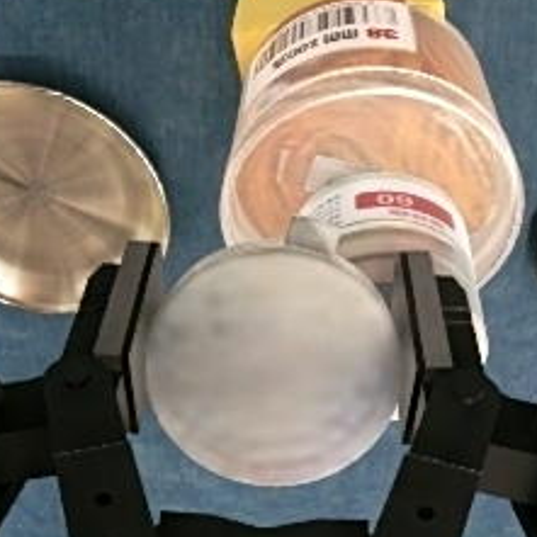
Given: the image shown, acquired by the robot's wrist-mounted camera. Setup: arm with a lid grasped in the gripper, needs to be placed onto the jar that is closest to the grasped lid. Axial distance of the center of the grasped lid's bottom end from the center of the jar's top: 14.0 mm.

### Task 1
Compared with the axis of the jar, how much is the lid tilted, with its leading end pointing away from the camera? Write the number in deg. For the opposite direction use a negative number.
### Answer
27
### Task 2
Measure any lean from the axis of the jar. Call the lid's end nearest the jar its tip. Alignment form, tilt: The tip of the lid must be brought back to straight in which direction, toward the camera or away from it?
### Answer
The tip must be brought back 27° toward the camera.
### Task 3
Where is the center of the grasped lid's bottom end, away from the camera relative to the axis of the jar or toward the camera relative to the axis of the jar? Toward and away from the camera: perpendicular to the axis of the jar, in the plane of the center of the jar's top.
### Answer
Toward
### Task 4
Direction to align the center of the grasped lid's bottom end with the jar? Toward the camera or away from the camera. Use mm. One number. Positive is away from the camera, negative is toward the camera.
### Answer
15
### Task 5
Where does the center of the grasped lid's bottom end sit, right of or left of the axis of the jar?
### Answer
Left
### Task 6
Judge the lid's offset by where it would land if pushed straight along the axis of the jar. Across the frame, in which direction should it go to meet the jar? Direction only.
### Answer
right
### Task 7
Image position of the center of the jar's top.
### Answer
(385, 358)
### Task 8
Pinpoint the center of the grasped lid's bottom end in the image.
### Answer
(274, 357)
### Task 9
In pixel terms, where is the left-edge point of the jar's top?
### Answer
(281, 358)
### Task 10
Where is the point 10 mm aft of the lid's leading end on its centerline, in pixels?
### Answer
(273, 374)
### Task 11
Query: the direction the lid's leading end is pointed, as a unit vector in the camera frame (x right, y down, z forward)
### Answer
[0.03, -0.04, 1.00]
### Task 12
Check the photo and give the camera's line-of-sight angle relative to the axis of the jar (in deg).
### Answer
47°
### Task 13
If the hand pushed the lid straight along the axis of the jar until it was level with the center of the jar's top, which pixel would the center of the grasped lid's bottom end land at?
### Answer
(278, 311)
